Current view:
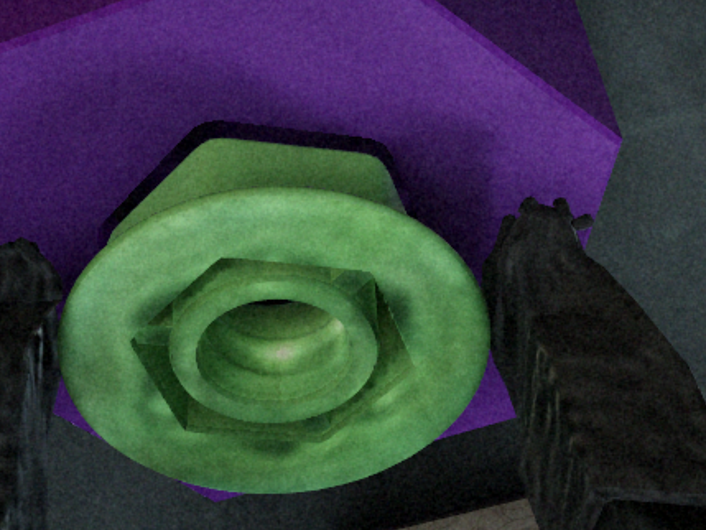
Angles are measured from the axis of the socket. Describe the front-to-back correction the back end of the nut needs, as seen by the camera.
Leaning toward the camera

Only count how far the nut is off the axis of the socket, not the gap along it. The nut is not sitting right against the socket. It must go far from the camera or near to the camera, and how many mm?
Far from the camera, by 3 mm.
